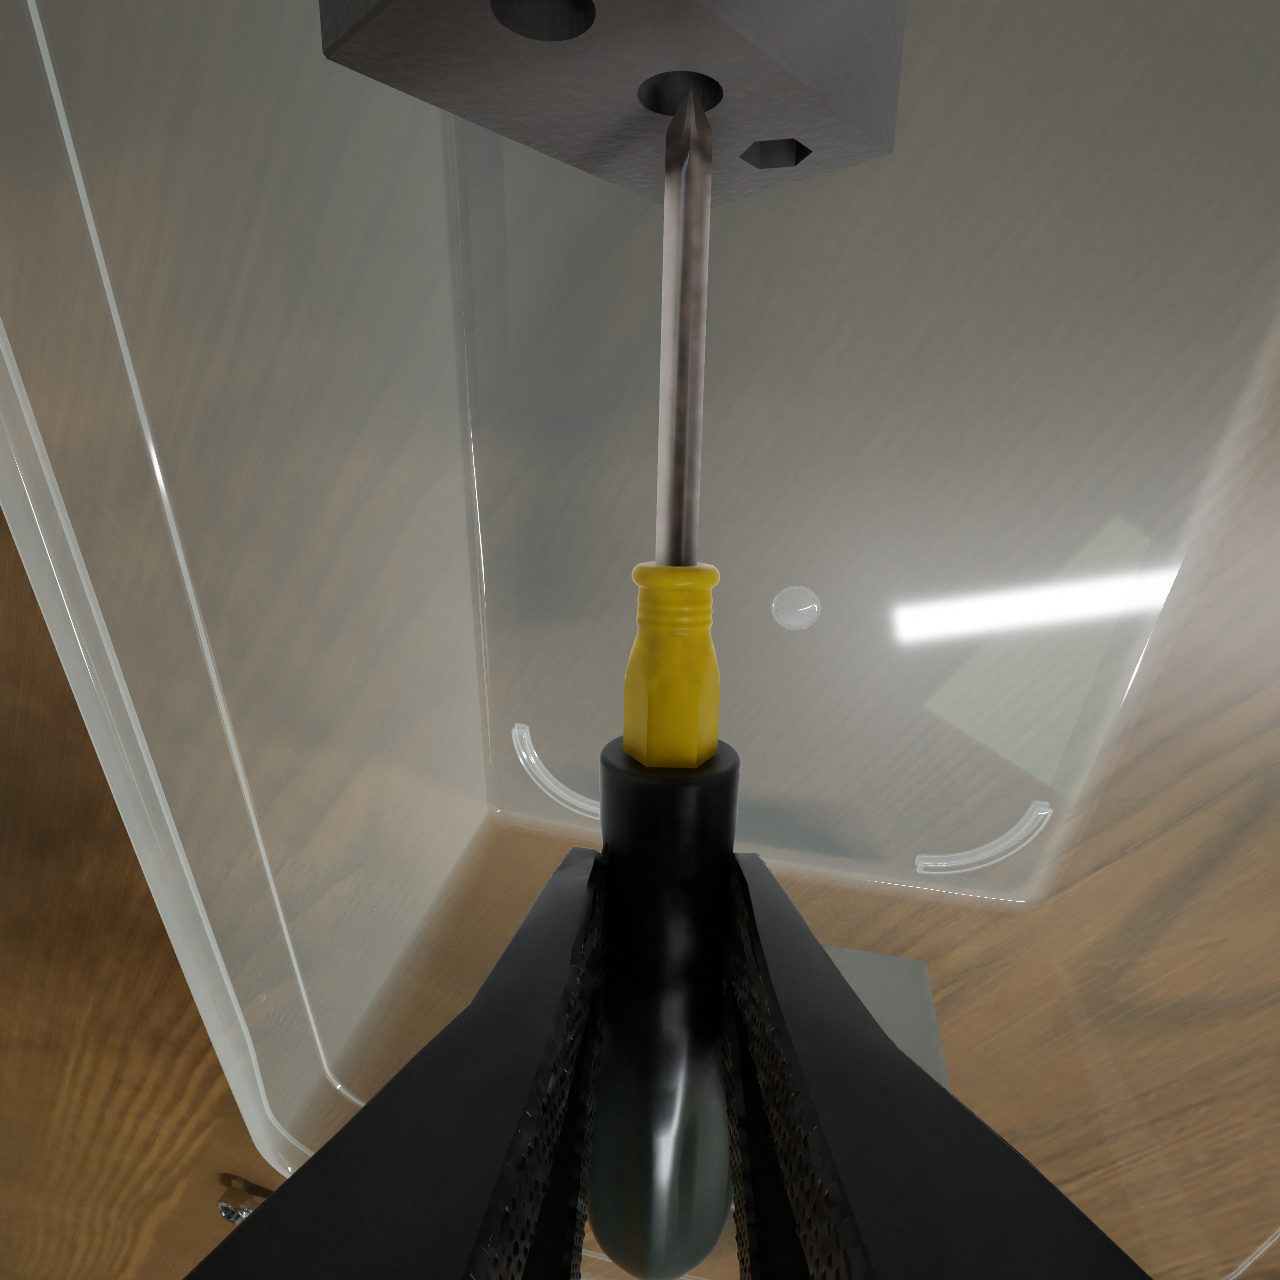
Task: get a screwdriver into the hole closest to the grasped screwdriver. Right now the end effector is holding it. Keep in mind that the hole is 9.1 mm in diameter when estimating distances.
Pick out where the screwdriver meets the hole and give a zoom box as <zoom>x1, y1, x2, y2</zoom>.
<zoom>530, 10, 1000, 480</zoom>
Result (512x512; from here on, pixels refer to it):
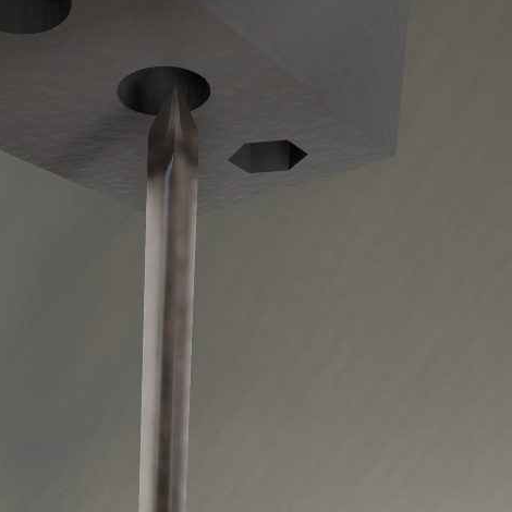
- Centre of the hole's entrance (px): (163, 92)
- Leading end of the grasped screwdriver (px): (175, 89)
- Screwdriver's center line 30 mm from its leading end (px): (165, 425)
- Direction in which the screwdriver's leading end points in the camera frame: [0.02, -0.98, -0.21]
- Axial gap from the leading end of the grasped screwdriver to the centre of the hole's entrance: 1.2 mm
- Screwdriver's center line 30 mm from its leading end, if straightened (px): (164, 426)
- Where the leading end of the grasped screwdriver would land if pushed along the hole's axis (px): (175, 74)

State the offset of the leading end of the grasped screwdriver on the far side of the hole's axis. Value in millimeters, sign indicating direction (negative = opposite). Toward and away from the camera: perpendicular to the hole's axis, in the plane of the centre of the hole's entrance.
-3.1

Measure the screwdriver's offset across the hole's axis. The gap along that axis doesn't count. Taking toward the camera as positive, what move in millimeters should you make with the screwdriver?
-3.1 mm

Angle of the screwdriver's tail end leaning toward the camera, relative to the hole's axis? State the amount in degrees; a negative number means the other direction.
1

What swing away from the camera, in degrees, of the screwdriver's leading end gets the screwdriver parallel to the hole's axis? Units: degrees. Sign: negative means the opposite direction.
-1

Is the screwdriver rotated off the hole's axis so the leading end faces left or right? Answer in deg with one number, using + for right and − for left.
0
